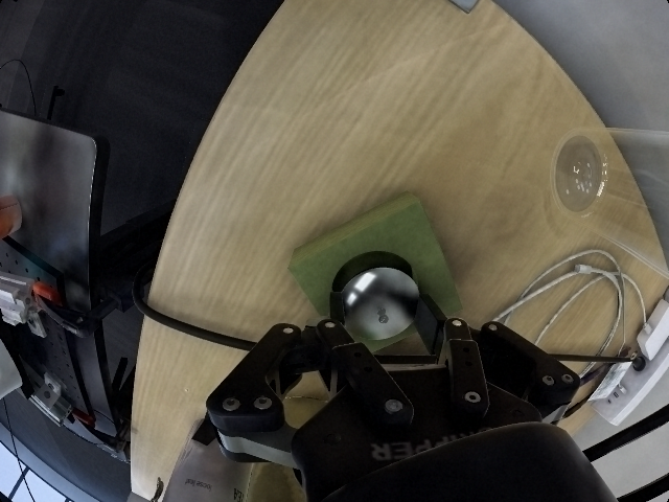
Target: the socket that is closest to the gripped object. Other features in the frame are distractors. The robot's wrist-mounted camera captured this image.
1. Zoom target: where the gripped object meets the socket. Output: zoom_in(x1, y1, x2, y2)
zoom_in(290, 190, 470, 370)
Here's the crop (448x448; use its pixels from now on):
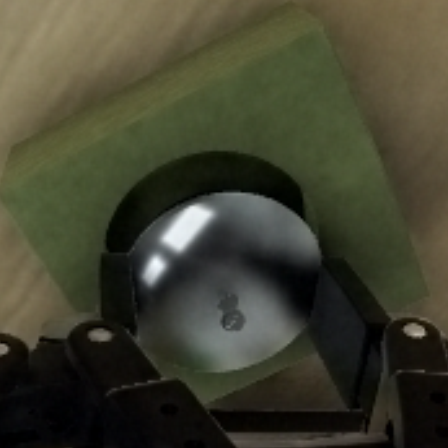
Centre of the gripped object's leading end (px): (218, 273)
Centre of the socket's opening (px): (213, 253)
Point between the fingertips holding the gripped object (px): (219, 285)
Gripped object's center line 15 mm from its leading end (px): (228, 304)
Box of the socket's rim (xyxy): [103, 151, 318, 342]
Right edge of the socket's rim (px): (317, 223)
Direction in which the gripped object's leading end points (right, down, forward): [-0.02, -0.34, 0.94]
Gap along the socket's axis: 2.0 mm
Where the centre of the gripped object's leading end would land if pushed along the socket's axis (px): (217, 269)
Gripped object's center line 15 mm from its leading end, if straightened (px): (227, 306)
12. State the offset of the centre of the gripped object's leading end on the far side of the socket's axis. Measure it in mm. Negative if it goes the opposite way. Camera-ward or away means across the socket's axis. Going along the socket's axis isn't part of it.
4.8
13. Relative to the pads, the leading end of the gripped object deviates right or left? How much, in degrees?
0°
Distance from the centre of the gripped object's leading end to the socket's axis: 4.8 mm
